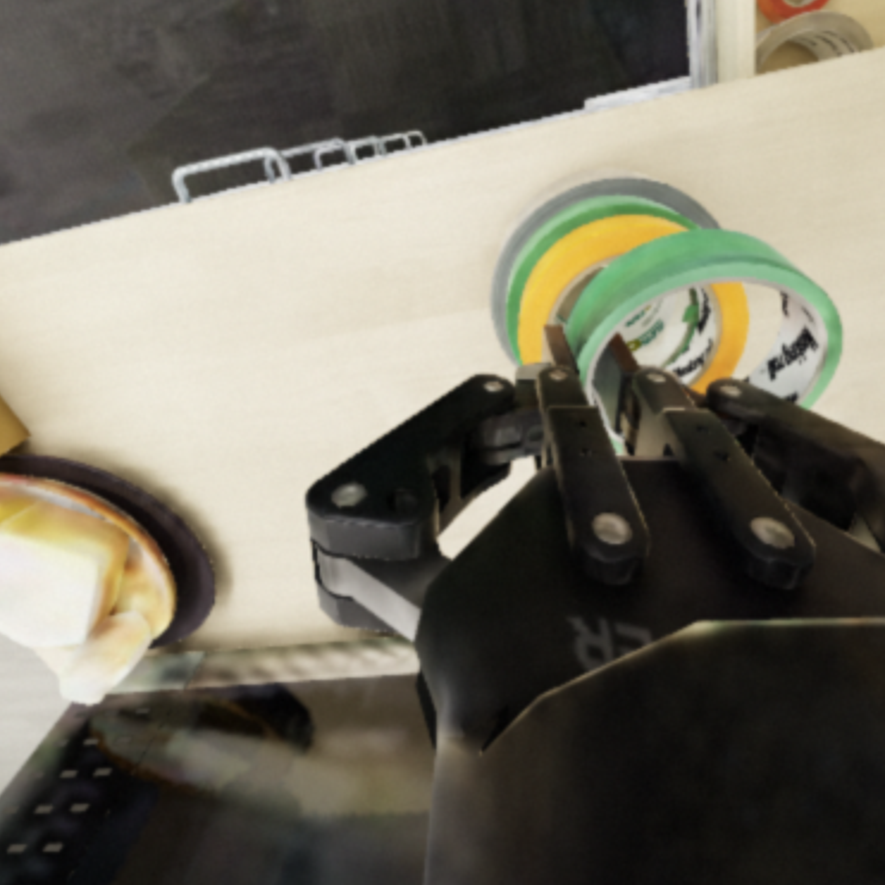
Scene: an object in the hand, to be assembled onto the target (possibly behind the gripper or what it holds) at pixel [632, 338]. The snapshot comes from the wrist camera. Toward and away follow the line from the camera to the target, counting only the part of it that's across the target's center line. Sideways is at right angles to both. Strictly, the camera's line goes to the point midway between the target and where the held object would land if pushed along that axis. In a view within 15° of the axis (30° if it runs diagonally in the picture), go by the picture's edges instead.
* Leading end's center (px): (679, 336)
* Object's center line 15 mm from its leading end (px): (692, 361)
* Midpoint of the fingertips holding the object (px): (578, 350)
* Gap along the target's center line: 29 mm
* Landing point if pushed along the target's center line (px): (660, 308)
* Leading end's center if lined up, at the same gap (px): (646, 369)
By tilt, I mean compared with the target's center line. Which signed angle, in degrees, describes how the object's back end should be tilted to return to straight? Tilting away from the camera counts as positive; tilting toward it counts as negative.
-10°
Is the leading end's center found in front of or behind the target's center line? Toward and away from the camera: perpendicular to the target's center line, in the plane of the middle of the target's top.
In front
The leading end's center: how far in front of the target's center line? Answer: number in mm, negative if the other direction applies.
7
